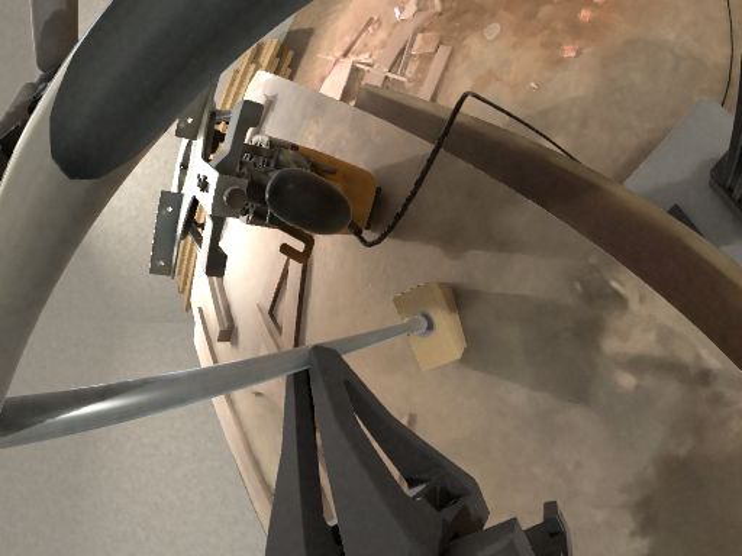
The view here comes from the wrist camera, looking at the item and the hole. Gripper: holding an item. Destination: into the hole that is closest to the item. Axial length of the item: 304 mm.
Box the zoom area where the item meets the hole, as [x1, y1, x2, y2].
[350, 270, 500, 420]
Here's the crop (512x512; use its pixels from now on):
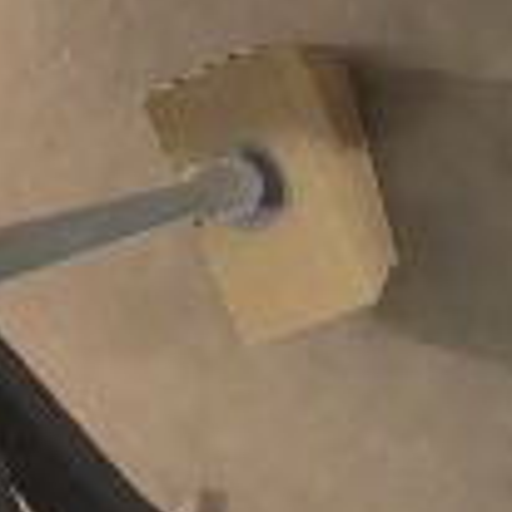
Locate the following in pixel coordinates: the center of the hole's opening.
x=248, y=187
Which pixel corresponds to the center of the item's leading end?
x=237, y=184
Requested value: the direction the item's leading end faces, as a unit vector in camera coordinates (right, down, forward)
[0.35, 0.08, 0.93]
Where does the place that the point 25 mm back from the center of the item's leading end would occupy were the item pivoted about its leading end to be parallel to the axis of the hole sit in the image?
x=217, y=195
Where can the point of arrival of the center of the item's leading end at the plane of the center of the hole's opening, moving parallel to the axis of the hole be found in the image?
x=240, y=182
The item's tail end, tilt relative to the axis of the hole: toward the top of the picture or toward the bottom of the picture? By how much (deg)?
up, 4°
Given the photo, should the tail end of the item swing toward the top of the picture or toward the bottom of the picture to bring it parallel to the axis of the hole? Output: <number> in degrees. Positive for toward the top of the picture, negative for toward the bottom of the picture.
-4
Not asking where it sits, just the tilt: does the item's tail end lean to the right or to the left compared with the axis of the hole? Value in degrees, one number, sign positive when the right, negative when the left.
-2
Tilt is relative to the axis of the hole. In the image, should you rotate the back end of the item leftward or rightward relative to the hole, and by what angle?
Rightward, 2°
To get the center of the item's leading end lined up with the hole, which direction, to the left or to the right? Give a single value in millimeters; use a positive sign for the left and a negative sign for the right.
-2
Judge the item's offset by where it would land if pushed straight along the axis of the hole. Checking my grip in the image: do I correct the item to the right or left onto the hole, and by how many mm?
Right, 2 mm
